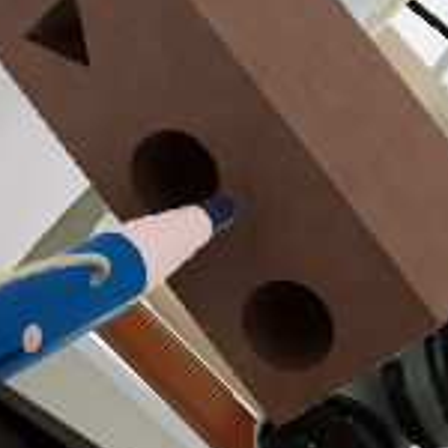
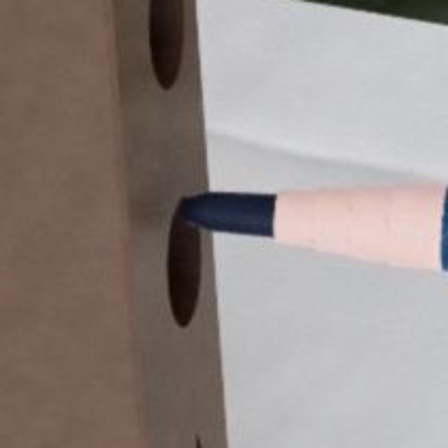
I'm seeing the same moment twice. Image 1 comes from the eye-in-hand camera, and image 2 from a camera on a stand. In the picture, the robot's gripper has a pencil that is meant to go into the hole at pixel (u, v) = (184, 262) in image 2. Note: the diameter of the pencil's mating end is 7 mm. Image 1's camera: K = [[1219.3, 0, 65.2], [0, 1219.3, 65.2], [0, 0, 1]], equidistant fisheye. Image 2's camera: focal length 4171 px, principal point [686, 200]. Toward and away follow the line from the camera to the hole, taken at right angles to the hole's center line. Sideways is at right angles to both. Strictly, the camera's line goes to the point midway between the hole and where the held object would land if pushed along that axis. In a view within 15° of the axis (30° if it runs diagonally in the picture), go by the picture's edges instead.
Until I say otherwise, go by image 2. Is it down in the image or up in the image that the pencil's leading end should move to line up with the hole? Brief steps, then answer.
Leading end at [178, 209], hole at [184, 262]
Gap along the axis ≈ 1.1 mm
Pushed straight in, it lands at [164, 209]
Its miss has a component of 52.9 px up in the image
Scale that way ≈ 12.48 px/mm
Offset = 52.9 / 12.48 = 4.2 mm
Final answer: down
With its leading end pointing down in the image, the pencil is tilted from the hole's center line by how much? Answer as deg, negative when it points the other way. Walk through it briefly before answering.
Leading end at [178, 209]
10 mm back along its center line: [303, 217]
If it were straight, that would be at [301, 211]
The difference has a component of 6.8 px down in the image
At about 12.64 px/mm, that's 6.8 / 12.64 = 0.5 mm
Its back end leans asin(0.5 / 10) = 3° that way, so its leading end points up in the image
Final answer: -3
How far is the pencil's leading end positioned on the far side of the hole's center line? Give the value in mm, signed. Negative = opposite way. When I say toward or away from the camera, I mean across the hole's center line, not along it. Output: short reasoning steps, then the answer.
Image 2: leading end at [178, 209], hole at [184, 262]
Image 1: leading end at [233, 203], hole at [173, 177]
Let g be the gap along the axis, d the offset away from image 2's camera, and s the offset downward in image 2
s ≈ -4.2 mm
In image 2 it looks -0.6 mm out along the axis: 0.97 g + 0.26 d = -0.6
In image 1 it looks -3.8 mm out along the axis: 0.52 g + 0.83 d - 0.21 s = -3.8
Solving: g = 1.1 mm, d = -6.3 mm
Final answer: -6.3
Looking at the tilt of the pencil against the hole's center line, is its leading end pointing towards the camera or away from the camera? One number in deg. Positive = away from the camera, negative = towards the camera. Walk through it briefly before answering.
Leading end at [178, 209]
10 mm back along its center line: [303, 217]
If it were straight, that would be at [301, 211]
The difference has a component of 2.8 px away from the camera
At about 2.94 px/mm, that's 2.8 / 2.94 = 1.0 mm
Its back end leans asin(1.0 / 10) = 6° that way, so its leading end points towards the camera
Final answer: -6
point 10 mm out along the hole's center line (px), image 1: [129, 205]
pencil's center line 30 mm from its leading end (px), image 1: [57, 298]
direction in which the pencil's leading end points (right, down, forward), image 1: [0.60, -0.18, 0.78]
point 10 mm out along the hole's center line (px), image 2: [305, 264]
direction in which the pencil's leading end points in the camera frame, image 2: [-1.00, -0.07, 0.05]
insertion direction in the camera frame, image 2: [-0.99, -0.01, 0.14]
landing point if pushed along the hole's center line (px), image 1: [237, 200]
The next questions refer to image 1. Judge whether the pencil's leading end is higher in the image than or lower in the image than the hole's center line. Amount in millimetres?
lower, 5.8 mm
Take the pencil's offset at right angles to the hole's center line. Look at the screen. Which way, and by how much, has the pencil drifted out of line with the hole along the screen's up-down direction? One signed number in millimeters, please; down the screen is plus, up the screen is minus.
+5.8 mm
